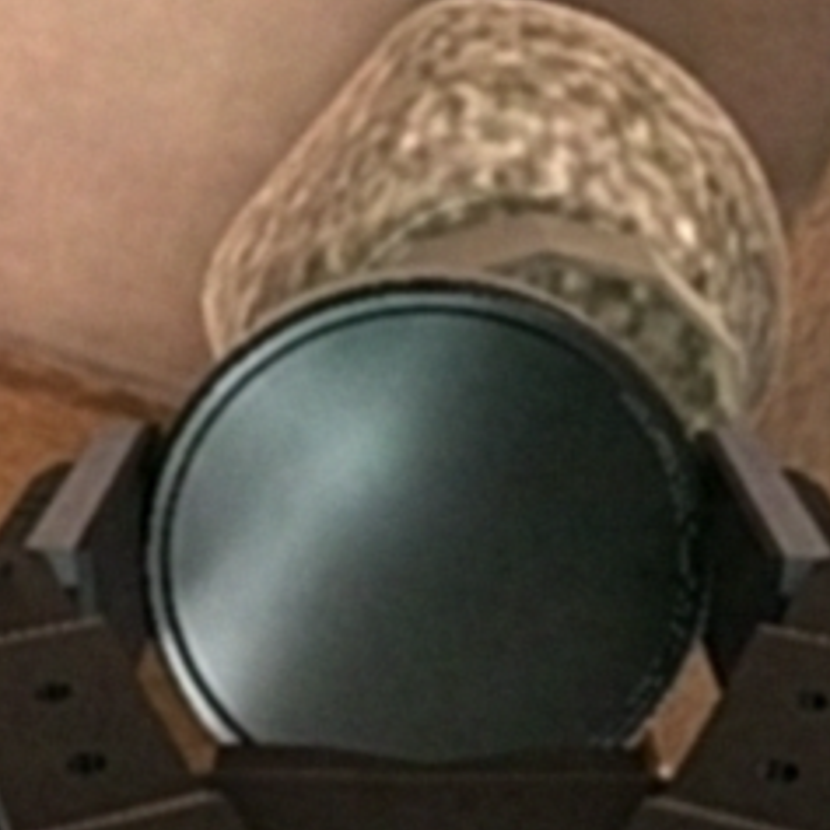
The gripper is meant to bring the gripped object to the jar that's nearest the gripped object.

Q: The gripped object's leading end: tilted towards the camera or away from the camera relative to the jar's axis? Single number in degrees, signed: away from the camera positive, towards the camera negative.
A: 18

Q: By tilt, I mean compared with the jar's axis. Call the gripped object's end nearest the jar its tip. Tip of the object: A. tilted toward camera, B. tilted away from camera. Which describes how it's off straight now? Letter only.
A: B
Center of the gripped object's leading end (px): (425, 530)
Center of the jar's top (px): (537, 458)
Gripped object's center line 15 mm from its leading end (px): (427, 569)
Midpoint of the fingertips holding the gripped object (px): (427, 503)
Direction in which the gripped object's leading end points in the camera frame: [0.02, -0.21, 0.98]
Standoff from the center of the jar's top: 13 mm
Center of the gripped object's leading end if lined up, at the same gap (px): (551, 514)
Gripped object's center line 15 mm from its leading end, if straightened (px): (432, 606)
